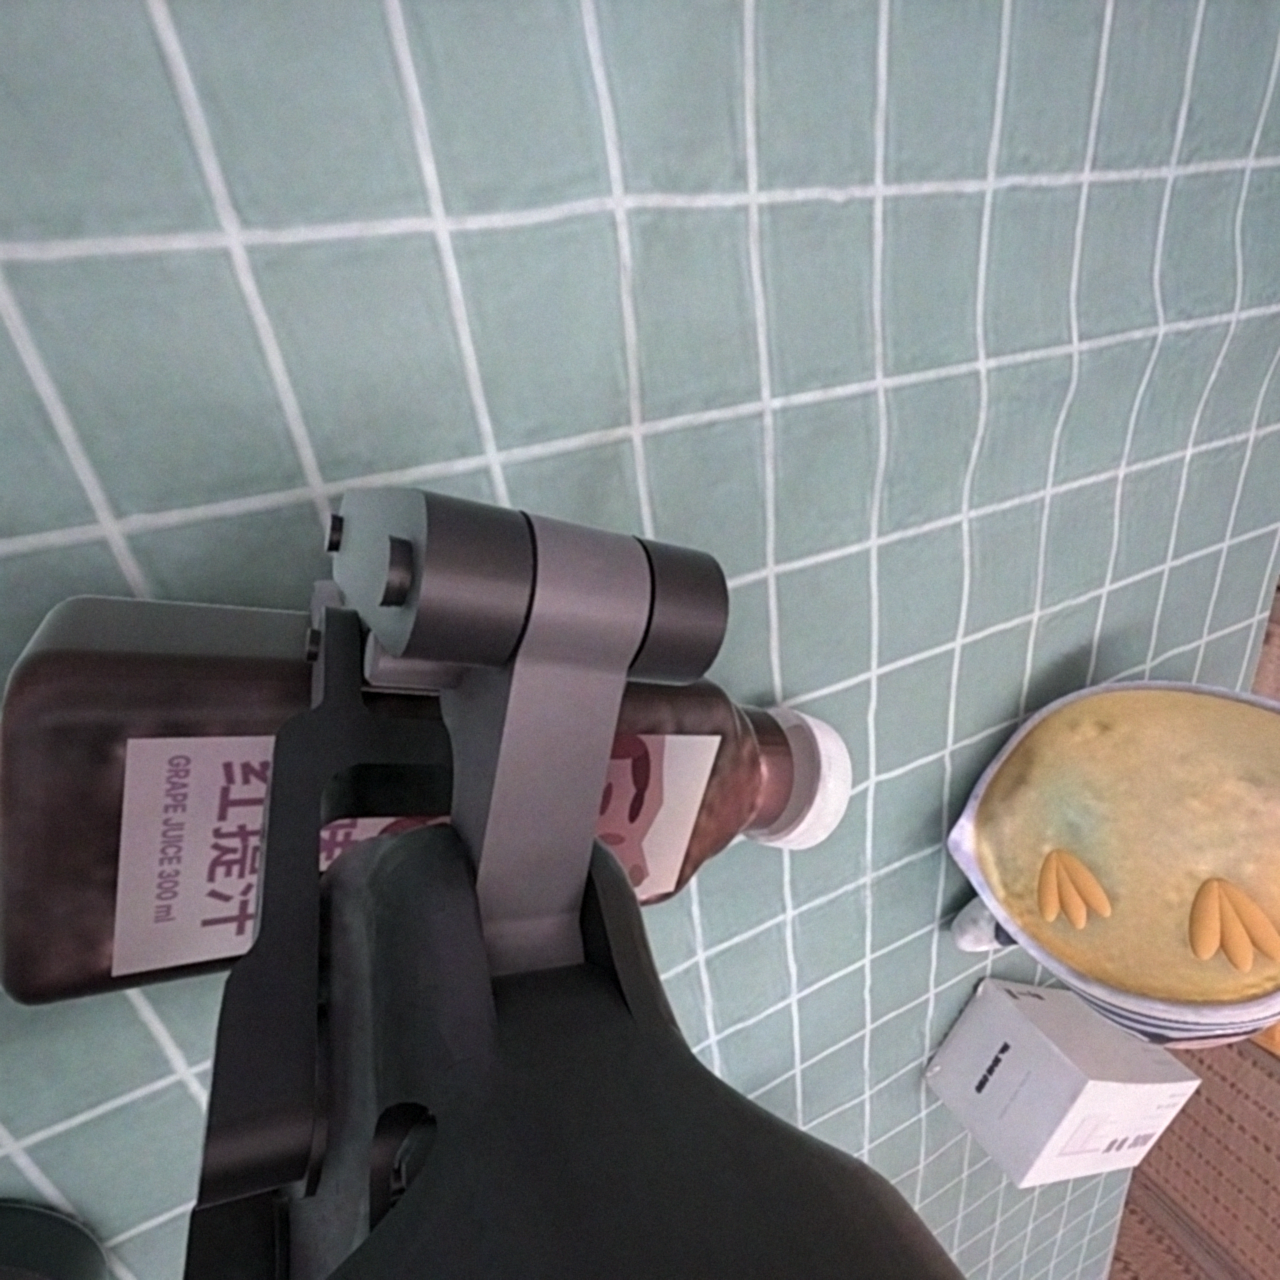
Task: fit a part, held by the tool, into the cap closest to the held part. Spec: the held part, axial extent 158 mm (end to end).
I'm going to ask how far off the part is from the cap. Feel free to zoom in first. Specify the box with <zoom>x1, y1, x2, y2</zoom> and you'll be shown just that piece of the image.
<zoom>580, 590, 940, 950</zoom>
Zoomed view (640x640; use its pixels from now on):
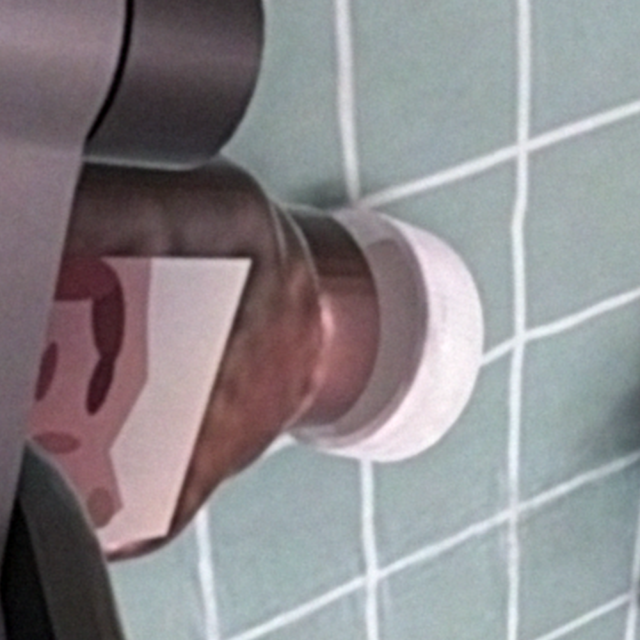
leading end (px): (300, 316)
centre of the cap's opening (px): (335, 326)
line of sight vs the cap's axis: 47°
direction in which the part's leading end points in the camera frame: [0.83, 0.08, 0.56]
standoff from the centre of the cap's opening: 8 mm
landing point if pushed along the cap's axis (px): (336, 326)

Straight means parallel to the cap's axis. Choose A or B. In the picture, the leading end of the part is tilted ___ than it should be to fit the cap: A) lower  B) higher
B

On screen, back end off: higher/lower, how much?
Lower, 13°

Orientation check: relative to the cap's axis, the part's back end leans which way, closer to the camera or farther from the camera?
closer

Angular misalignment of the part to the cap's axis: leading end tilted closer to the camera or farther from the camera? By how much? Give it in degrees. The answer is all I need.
farther, 3°
